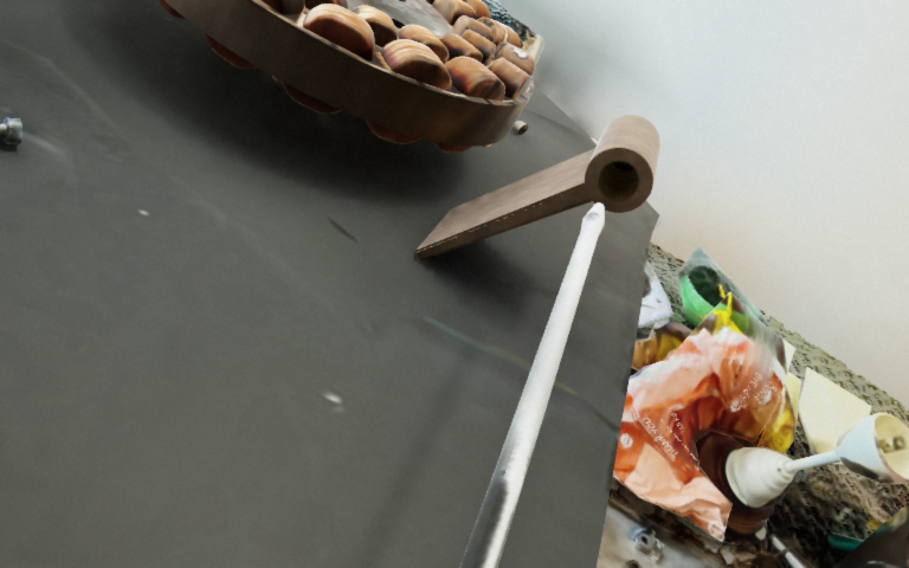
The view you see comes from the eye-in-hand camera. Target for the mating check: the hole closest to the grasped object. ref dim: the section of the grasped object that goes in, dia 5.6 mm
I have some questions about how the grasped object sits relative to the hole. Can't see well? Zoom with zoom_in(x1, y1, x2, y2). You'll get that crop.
zoom_in(550, 110, 690, 250)
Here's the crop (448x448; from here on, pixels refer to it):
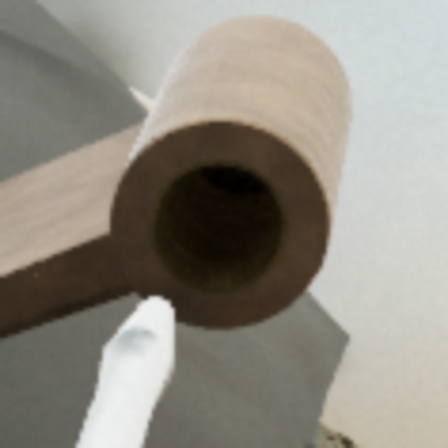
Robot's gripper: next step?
Move the grasped object 3 mm to the right and 6 mm nearer to the camera. Then push it straight in.
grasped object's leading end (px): (155,314)
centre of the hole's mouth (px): (218,227)
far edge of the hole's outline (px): (198,285)
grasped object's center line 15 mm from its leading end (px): (134,378)
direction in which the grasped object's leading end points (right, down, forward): [0.26, -0.41, 0.88]
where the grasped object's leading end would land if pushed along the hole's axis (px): (166,284)
